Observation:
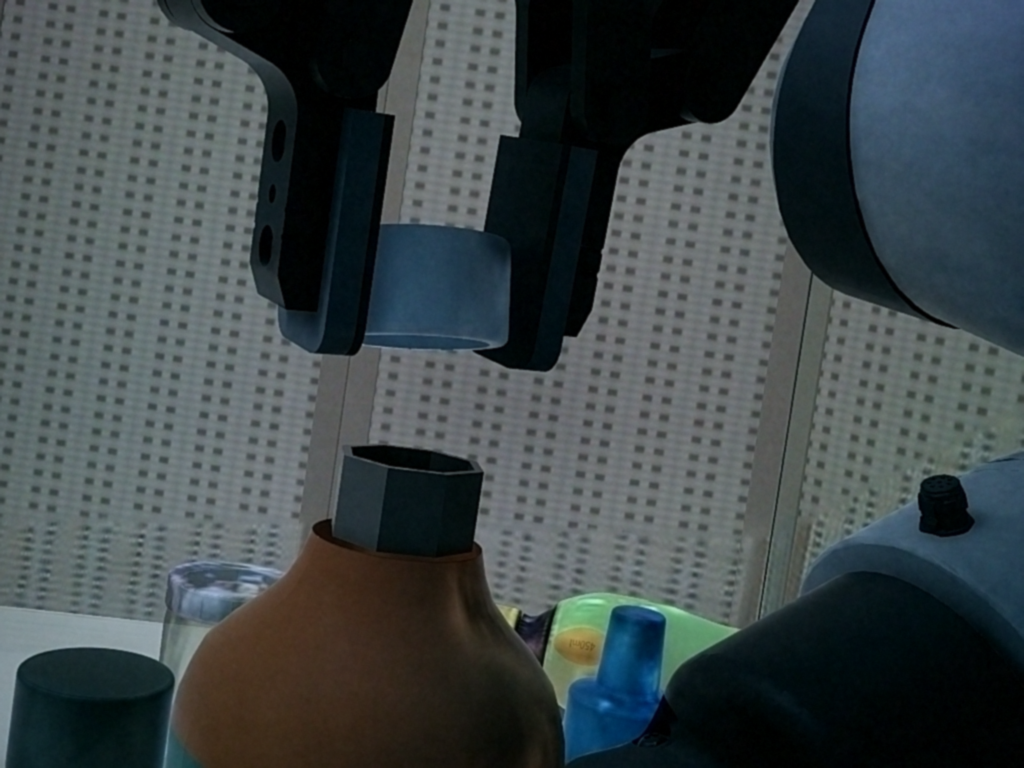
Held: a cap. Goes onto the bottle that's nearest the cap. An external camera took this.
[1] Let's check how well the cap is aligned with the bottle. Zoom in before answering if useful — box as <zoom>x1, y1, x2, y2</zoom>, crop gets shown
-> <zoom>210, 210, 630, 630</zoom>
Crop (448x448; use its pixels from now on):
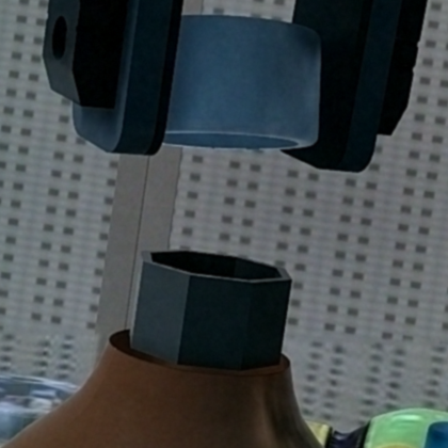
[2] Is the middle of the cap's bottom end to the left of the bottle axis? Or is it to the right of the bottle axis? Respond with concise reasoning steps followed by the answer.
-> Bottom at (221, 141), bottle at (215, 264)
Gap along the axis ≈ 18.6 mm
Pushed straight on, it lands at (204, 259)
Its miss has a component of 11.9 px to the left
Scale that way ≈ 6.52 px/mm
Offset = 11.9 / 6.52 = 1.8 mm
So: Left
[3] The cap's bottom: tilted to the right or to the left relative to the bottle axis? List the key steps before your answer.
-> Bottom at (221, 141)
10 mm back along its center line: (224, 76)
If it were straight, that would be at (230, 76)
The difference has a component of 6.7 px to the left
At about 6.55 px/mm, that's 6.7 / 6.55 = 1.0 mm
Its rear end leans asin(1.0 / 10) = 6° that way, so its bottom points to the right
So: Right
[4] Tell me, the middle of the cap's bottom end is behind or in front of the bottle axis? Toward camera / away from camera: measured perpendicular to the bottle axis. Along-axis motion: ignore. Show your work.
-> Bottom at (221, 141), bottle at (215, 264)
Gap along the axis ≈ 18.6 mm
Pushed straight on, it lands at (204, 259)
Its miss has a component of 3.3 px away from the viewer
Scale that way ≈ 1.11 px/mm
Offset = 3.3 / 1.11 = 3.0 mm
So: Behind
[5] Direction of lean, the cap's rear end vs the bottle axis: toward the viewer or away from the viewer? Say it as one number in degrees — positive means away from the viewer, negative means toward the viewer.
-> +11
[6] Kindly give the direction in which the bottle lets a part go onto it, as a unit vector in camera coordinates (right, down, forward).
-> [-0.15, 0.98, 0.11]
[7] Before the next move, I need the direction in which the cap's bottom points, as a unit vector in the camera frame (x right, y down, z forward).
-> [-0.03, 1.00, -0.07]
